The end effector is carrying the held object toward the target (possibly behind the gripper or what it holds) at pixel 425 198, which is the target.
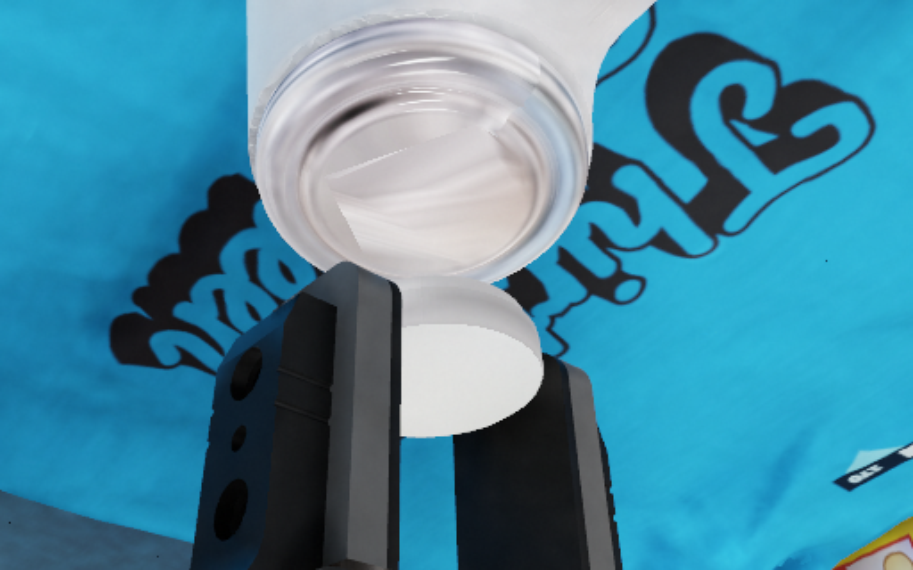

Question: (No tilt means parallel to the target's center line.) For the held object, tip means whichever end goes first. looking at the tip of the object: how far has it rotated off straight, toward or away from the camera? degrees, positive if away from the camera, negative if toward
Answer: -7°

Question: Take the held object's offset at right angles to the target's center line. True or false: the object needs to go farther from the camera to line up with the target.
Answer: True

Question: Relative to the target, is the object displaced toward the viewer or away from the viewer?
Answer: Toward the viewer

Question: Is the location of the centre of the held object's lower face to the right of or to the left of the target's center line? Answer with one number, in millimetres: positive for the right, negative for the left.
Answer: 0

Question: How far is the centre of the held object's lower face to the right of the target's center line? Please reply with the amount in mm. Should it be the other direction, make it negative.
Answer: 0

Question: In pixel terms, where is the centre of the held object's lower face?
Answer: [429, 334]

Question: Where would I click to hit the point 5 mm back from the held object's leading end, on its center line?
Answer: [431, 364]

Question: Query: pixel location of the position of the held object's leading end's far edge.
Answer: [431, 384]

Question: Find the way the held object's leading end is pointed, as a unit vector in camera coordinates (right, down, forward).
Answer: [-0.08, -0.80, 0.59]

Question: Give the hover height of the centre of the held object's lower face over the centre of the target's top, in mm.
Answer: 32 mm
